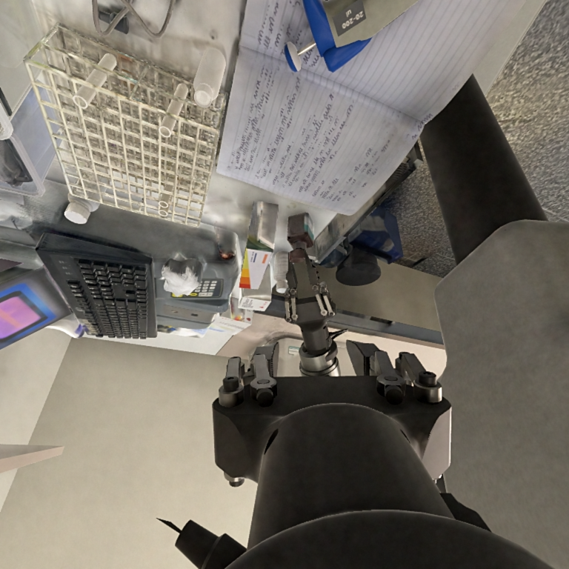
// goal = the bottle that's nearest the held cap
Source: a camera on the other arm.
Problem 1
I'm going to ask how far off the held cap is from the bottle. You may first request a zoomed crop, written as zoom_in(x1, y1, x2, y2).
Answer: zoom_in(240, 190, 340, 290)
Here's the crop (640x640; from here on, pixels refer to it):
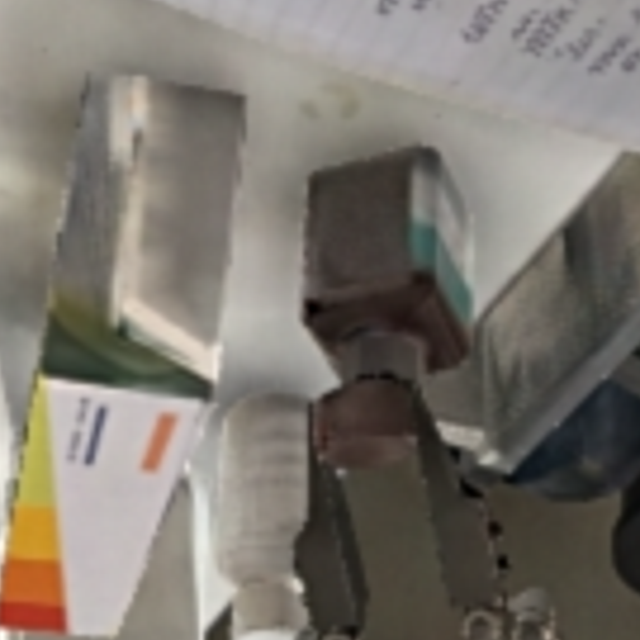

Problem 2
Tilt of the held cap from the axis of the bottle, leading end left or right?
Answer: Left

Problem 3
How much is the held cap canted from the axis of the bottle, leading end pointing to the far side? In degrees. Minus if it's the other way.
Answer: -13

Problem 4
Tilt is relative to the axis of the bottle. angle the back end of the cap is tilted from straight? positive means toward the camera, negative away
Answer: -13°

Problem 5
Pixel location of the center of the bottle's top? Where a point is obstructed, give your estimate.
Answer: (382, 395)

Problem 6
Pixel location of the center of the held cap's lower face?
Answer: (365, 399)

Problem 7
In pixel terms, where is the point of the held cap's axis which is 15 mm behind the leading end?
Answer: (370, 453)

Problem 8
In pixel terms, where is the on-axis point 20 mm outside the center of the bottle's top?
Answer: (381, 459)

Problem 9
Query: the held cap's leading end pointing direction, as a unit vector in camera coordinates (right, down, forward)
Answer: [-0.08, -0.96, 0.26]

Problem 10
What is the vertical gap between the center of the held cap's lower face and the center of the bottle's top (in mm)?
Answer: 4 mm

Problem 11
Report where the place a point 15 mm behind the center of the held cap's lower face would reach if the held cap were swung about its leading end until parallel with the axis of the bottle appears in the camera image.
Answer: (363, 447)

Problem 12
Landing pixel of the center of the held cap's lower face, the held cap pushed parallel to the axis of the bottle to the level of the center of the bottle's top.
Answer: (365, 387)
